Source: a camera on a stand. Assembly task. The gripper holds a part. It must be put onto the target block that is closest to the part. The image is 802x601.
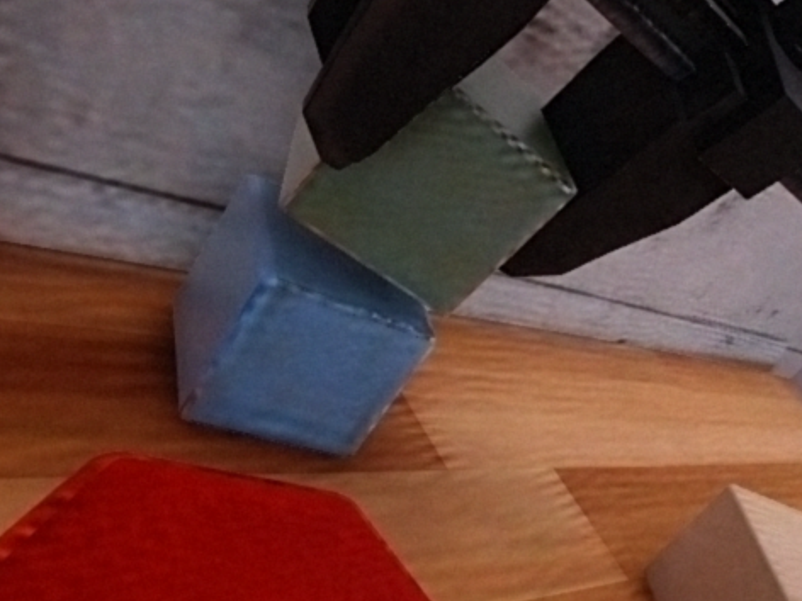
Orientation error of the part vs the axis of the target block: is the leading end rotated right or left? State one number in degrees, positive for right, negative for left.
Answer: -8.3
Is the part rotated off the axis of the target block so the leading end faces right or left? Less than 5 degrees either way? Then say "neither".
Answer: left
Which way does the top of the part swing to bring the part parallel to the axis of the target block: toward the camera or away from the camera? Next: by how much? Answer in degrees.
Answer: away, 1.4 degrees
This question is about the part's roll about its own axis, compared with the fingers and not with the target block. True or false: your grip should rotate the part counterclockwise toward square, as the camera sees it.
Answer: True
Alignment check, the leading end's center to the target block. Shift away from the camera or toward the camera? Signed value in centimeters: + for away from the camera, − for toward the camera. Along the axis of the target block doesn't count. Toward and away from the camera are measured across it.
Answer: -0.02
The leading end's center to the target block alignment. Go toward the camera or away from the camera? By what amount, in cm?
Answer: toward, 0.02 cm
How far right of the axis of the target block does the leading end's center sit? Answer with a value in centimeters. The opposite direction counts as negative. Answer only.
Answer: 0.00
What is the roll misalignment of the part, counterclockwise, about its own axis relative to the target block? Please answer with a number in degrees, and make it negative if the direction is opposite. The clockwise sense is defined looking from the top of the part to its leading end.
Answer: -11.0
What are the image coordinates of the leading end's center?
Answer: (369,218)
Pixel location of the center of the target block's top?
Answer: (344,254)
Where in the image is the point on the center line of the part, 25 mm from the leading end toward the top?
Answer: (474,106)
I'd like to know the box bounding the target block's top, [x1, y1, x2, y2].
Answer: [247, 168, 442, 340]
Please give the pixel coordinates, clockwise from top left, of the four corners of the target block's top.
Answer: (247,168), (405,236), (442,340), (265,277)
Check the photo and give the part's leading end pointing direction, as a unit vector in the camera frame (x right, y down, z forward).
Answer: [-0.72, 0.60, 0.35]
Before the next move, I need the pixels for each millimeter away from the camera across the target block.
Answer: 2.8
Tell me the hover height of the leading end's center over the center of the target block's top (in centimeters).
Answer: 0.76 cm
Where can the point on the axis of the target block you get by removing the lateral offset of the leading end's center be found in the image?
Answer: (368,218)
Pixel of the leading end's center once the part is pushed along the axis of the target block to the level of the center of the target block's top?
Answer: (344,254)
